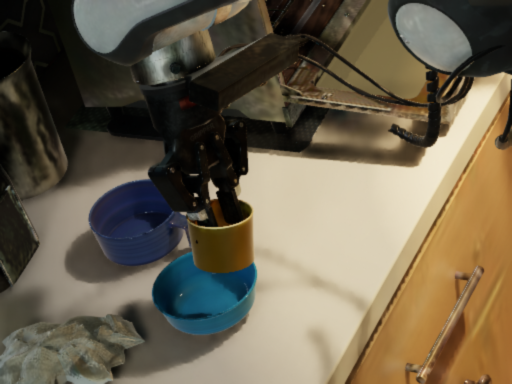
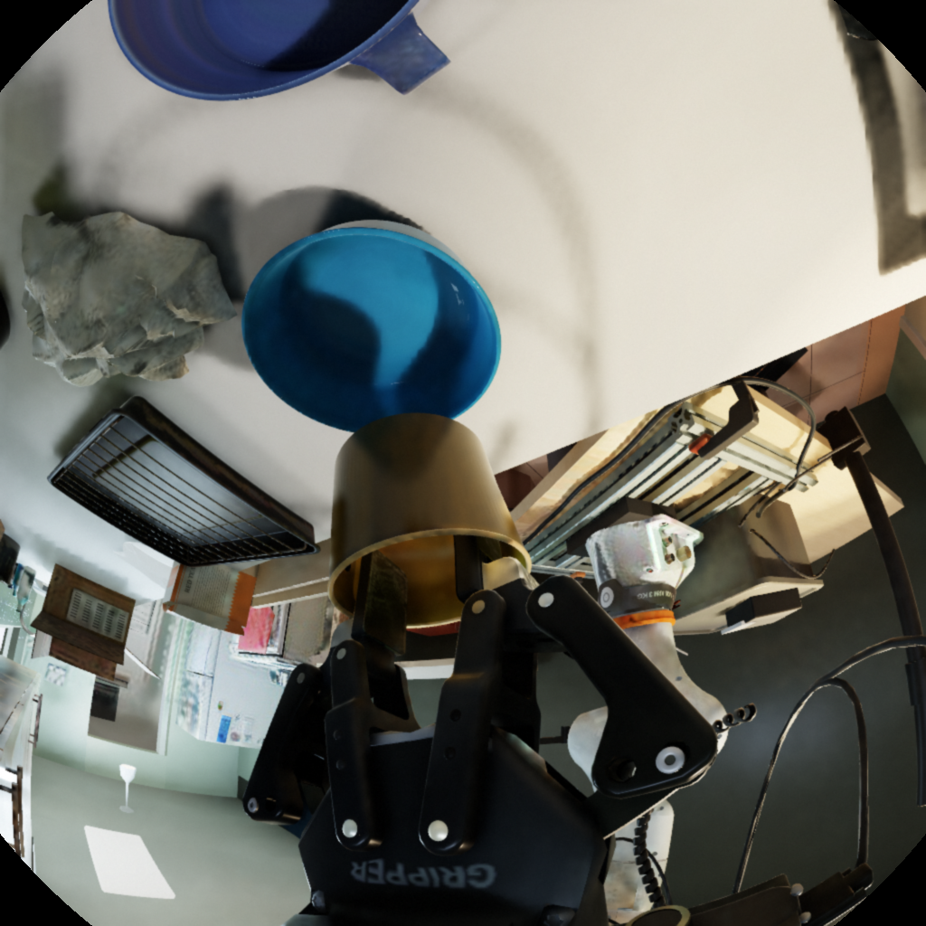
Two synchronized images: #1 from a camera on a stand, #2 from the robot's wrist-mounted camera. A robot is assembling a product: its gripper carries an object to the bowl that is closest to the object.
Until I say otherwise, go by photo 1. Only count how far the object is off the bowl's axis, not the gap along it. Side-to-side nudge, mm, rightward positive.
-28.1 mm

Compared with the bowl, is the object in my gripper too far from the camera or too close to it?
It's too close to the camera.

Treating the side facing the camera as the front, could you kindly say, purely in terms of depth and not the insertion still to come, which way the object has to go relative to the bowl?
Toward the back

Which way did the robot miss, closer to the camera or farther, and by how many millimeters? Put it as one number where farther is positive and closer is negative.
-24.3 mm

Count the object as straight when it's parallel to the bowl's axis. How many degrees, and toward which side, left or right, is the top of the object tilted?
10 degrees, right

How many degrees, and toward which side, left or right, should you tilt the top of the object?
10 degrees, left

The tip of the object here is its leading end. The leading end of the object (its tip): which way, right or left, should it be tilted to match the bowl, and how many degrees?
Right, 10°

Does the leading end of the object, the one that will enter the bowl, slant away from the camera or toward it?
toward

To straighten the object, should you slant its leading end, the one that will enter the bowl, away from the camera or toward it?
away

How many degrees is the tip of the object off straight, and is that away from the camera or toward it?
11°, toward the camera
